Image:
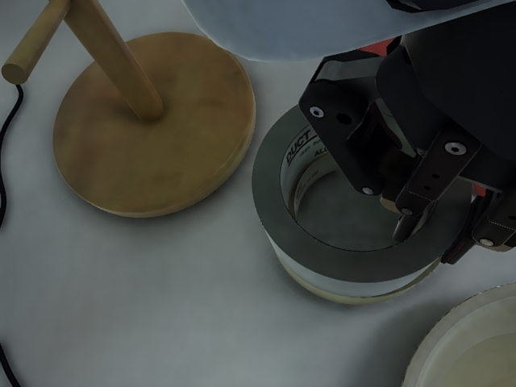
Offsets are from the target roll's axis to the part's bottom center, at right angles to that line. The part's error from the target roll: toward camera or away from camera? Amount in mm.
Toward camera, 6.4 mm.
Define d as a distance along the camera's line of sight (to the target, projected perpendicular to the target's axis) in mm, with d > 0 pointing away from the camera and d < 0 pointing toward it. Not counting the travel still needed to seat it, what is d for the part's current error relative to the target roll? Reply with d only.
-6.4
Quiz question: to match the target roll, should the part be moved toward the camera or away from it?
Away from it
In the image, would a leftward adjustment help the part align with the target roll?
No
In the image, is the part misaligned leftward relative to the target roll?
Yes
